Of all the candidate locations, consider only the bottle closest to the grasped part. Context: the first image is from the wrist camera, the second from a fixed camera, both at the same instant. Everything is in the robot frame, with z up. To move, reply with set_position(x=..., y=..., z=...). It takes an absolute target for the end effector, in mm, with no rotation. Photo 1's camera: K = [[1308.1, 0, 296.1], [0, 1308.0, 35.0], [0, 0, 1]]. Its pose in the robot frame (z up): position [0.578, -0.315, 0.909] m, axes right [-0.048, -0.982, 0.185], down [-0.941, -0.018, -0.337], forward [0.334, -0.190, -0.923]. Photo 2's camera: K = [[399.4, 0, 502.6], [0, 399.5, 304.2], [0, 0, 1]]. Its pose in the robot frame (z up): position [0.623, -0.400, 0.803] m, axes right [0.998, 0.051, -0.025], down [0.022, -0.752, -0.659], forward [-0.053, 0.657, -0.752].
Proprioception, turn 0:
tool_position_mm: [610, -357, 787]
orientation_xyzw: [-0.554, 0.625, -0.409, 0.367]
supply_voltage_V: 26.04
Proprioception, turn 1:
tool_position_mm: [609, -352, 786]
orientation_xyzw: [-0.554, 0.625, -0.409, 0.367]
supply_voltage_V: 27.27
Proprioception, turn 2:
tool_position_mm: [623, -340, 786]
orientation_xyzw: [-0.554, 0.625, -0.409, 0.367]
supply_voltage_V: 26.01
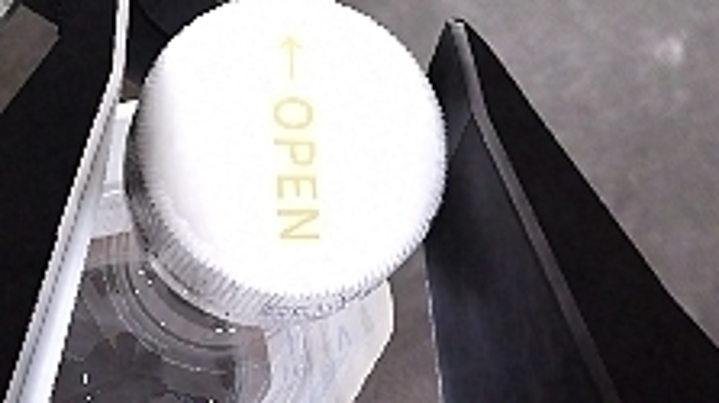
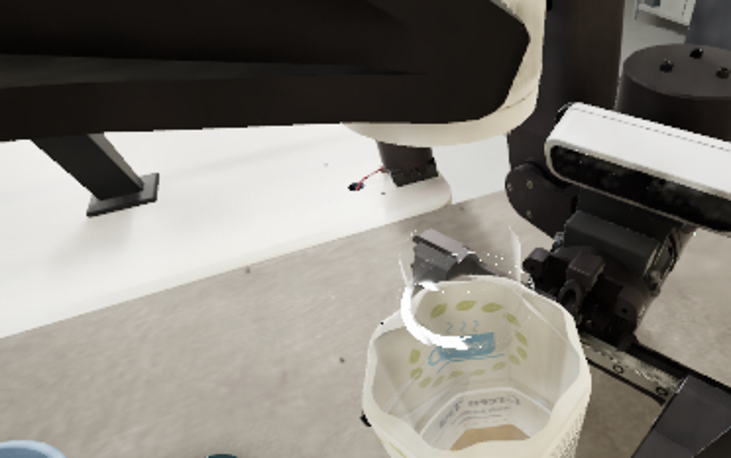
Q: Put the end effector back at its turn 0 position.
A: set_position(x=610, y=-357, z=787)
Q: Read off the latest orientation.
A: [-0.554, 0.625, -0.409, 0.367]
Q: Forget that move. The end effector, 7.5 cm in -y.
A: set_position(x=623, y=-415, z=786)
